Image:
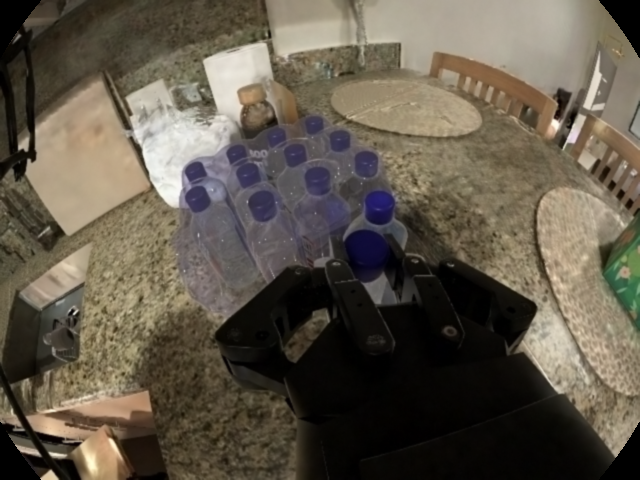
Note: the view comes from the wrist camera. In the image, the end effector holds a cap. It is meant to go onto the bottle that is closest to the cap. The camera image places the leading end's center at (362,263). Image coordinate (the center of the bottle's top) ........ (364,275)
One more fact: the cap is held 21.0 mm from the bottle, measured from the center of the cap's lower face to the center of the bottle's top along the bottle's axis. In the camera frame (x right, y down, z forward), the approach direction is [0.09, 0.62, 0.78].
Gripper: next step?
Tilt the cap's back end 6 deg left, pivoting on its leading end. Move the cap 2.5 mm right and 3.5 mm farther from the camera. Then slide it straight on.
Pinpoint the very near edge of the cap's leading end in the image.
(360,283)
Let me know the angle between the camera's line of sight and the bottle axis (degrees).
31 deg
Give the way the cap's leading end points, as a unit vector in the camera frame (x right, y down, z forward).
[0.00, 0.61, 0.80]
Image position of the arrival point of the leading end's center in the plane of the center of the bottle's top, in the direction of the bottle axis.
(361,279)
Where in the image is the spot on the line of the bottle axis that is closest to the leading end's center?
(366,259)
